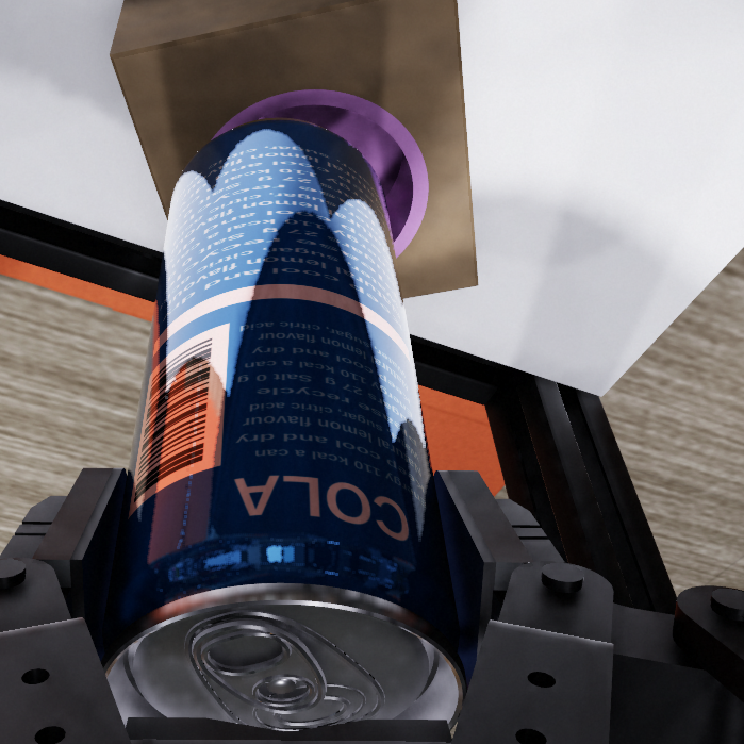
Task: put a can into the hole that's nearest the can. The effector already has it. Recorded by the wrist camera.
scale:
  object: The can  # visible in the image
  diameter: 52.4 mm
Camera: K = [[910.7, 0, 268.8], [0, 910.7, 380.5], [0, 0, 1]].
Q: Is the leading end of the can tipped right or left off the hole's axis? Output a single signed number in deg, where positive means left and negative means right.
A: -0.8
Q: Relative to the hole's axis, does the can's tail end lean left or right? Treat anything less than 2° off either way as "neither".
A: neither
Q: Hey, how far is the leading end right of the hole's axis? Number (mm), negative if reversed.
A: -8
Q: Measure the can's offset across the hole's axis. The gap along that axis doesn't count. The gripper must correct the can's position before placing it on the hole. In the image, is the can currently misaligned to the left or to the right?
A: To the left
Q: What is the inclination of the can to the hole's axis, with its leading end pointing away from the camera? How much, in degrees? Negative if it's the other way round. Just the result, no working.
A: 1.6
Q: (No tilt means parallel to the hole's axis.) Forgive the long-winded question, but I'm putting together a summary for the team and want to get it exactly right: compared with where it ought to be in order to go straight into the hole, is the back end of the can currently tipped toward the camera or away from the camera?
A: Toward
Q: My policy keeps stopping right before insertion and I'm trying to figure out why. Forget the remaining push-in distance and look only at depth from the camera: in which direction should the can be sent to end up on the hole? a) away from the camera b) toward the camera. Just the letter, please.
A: a
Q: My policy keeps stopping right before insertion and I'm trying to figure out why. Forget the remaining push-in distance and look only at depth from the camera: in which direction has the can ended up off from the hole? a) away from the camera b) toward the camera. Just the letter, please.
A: b
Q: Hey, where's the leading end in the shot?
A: [278, 203]
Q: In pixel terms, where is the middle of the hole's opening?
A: [310, 200]
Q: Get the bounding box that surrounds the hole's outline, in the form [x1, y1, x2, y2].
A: [207, 105, 412, 281]
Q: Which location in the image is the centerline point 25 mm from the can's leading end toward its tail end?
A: [278, 260]
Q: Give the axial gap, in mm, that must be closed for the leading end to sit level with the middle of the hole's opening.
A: 14 mm
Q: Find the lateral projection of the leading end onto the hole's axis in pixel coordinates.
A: [312, 231]
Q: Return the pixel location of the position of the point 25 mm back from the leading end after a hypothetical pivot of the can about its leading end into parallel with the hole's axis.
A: [280, 263]
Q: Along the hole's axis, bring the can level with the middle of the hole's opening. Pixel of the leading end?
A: [277, 172]
